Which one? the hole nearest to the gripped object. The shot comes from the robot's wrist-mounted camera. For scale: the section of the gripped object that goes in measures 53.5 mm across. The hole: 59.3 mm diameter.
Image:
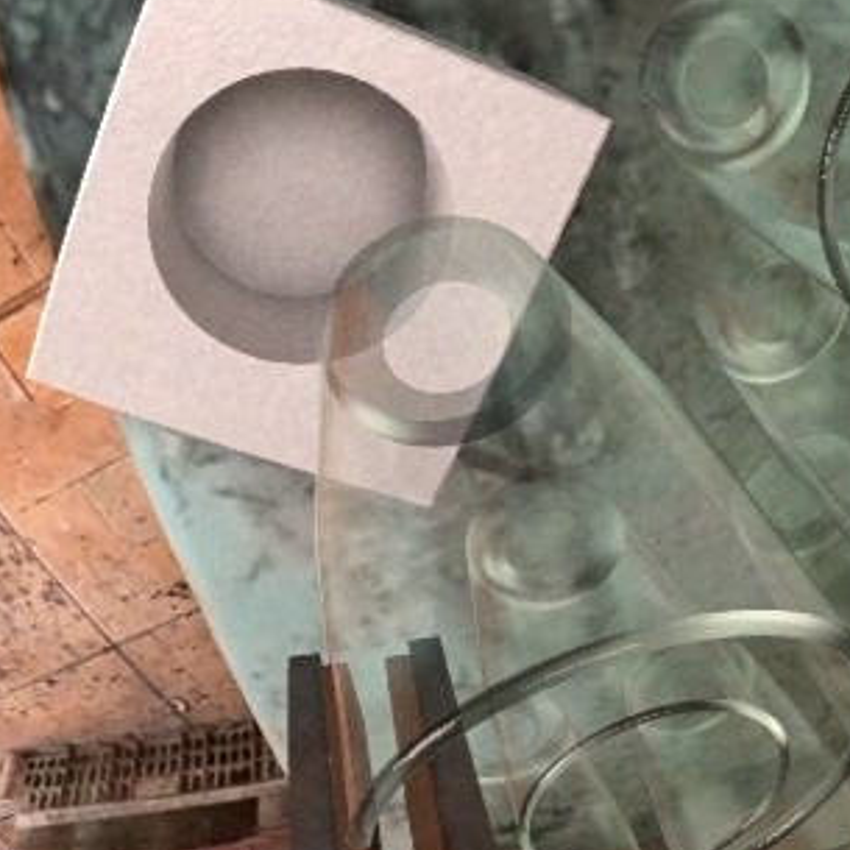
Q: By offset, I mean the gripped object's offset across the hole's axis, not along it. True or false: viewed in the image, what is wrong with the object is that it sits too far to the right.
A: True

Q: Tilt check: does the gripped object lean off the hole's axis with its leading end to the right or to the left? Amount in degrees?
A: Left, 1°

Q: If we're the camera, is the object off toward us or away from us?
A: away from us

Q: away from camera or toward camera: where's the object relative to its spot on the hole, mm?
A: away from camera, 23 mm

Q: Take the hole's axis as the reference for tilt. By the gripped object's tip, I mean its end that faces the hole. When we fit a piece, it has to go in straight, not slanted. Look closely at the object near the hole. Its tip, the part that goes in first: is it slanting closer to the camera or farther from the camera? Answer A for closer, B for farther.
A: A

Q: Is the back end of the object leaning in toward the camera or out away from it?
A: away
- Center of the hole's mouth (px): (300, 222)
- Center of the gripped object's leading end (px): (441, 323)
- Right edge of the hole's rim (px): (451, 187)
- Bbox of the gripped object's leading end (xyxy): [322, 214, 555, 420]
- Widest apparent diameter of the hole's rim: 306 px
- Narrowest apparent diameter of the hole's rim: 294 px
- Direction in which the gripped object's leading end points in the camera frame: [-0.23, -0.43, 0.87]
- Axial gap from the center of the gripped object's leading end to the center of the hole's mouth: 11 mm
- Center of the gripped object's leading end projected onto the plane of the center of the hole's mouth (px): (433, 303)
